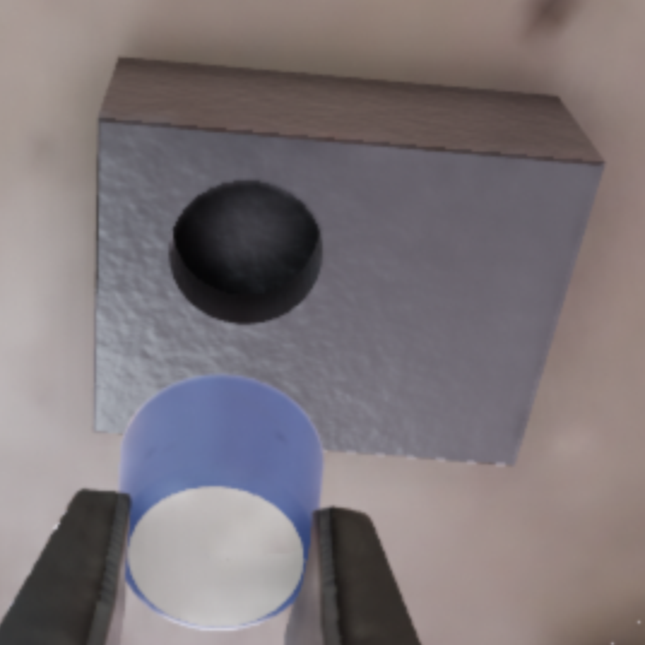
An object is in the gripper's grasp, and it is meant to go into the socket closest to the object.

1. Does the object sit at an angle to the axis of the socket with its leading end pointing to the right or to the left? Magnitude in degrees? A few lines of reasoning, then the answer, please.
Leading end at (221, 462)
10 mm back along its center line: (217, 522)
If it were straight, that would be at (219, 526)
The difference has a component of 1.2 px to the left
At about 11.16 px/mm, that's 1.2 / 11.16 = 0.1 mm
Its rear end leans asin(0.1 / 10) = 1° that way, so its leading end points to the right
Answer: Right, 1°

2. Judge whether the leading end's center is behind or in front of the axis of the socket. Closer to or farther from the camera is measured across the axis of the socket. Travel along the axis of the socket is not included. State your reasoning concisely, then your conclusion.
Leading end at (221, 462), socket at (245, 255)
Gap along the axis ≈ 52.8 mm
Pushed straight in, it lands at (229, 238)
Its miss has a component of 16.6 px toward the viewer
Scale that way ≈ 6.89 px/mm
Offset = 16.6 / 6.89 = 2.4 mm
Answer: In front

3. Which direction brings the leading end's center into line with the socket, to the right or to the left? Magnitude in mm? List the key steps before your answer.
Leading end at (221, 462), socket at (245, 255)
Gap along the axis ≈ 52.8 mm
Pushed straight in, it lands at (229, 238)
Its miss has a component of 16.5 px to the left
Scale that way ≈ 7.36 px/mm
Offset = 16.5 / 7.36 = 2.2 mm
Answer: Right, 2.2 mm

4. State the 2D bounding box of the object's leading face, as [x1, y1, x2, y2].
[120, 372, 323, 544]

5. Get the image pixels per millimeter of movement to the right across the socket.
7.3

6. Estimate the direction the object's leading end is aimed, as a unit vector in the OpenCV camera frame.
[0.04, -0.56, 0.83]

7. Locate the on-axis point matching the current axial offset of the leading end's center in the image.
(243, 483)
